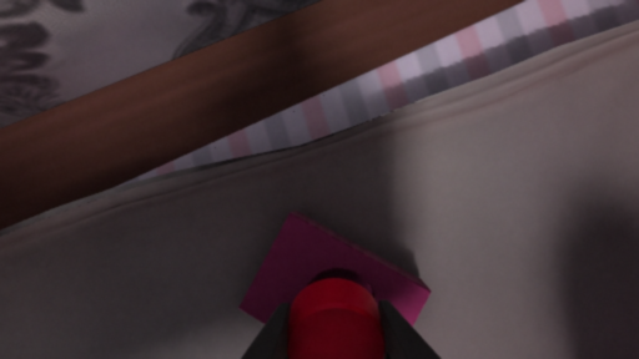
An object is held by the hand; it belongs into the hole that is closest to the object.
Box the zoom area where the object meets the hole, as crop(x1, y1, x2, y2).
crop(220, 139, 440, 359)
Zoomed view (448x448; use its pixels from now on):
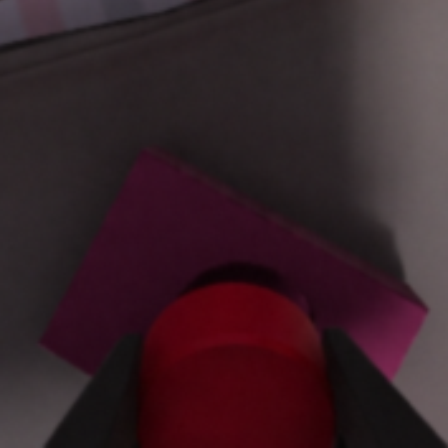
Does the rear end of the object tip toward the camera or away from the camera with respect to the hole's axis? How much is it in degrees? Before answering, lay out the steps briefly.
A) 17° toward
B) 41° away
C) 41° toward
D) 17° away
If it were straight, the object would be seen about 20° from end-on
It's seen about 37° from end-on
Its rear end leans 37 - 20 = 17° away from the camera, so its leading end points toward the camera
=> D
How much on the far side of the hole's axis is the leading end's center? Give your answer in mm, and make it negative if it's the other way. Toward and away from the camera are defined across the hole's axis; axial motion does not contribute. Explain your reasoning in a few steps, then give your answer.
Leading end at (232, 364), hole at (241, 339)
Gap along the axis ≈ 31.5 mm
Pushed straight in, it lands at (240, 309)
Its miss has a component of 29.5 px toward the camera
Scale that way ≈ 4.81 px/mm
Offset = 29.5 / 4.81 = 6.1 mm
=> -6.1
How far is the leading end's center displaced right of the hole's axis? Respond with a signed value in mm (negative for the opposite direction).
-1.1
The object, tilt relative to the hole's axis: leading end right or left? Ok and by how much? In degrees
Left, 7°
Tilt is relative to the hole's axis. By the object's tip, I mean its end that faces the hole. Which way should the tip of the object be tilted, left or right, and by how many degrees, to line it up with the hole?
Right, 7 degrees
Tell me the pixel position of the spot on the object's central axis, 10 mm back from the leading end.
(234, 409)
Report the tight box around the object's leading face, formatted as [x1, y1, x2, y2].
[141, 283, 323, 441]
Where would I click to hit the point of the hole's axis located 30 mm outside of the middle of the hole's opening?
(234, 400)
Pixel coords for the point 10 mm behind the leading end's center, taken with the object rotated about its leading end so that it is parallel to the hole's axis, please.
(229, 390)
